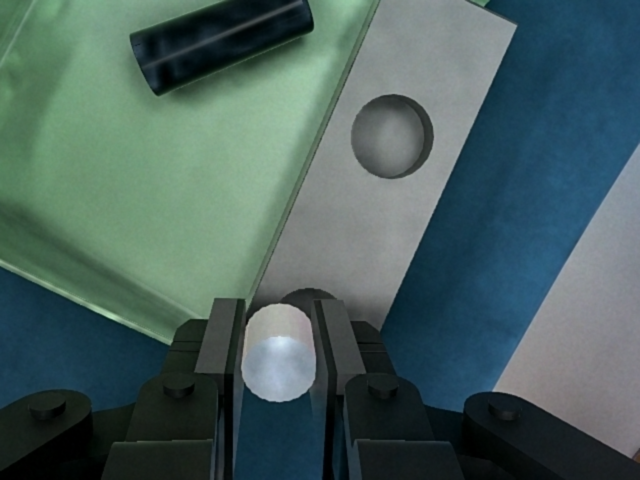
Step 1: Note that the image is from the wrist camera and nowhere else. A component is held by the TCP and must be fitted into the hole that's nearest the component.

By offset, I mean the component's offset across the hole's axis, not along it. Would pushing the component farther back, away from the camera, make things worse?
No

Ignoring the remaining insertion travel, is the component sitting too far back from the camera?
No.

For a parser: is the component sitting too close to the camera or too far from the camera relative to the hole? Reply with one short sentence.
It is too close to the camera.

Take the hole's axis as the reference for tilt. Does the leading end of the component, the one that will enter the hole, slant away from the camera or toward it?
toward

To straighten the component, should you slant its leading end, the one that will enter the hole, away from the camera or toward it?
away

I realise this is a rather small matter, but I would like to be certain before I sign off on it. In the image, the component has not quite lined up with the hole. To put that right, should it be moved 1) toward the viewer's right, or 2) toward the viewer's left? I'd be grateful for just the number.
1

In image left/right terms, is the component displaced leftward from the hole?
Yes
